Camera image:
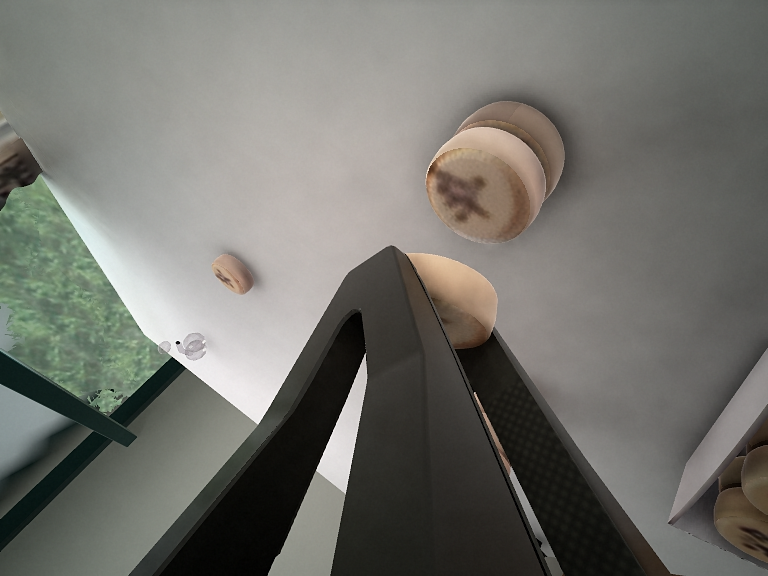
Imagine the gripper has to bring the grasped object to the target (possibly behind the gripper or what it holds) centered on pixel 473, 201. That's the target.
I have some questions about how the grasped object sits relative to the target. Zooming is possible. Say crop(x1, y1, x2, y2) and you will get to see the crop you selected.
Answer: crop(300, 80, 590, 370)
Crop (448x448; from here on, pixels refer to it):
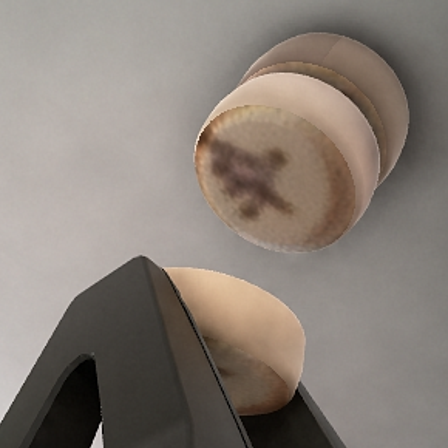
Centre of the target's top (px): [268, 187]

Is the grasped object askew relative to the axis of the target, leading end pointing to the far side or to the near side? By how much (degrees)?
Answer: Near side, 6 degrees

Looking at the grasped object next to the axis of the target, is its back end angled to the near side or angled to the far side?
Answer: Far side
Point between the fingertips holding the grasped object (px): [187, 338]
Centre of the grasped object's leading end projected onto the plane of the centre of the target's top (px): [270, 233]
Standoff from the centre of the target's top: 19 mm
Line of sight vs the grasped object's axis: 62 degrees
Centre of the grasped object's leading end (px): [211, 315]

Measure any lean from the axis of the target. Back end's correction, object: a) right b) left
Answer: b

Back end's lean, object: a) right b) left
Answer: a

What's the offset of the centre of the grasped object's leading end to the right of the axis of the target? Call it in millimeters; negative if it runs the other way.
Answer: 4

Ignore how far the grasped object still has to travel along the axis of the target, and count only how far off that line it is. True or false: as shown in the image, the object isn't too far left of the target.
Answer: True

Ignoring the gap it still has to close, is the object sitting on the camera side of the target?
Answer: No

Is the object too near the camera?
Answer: No
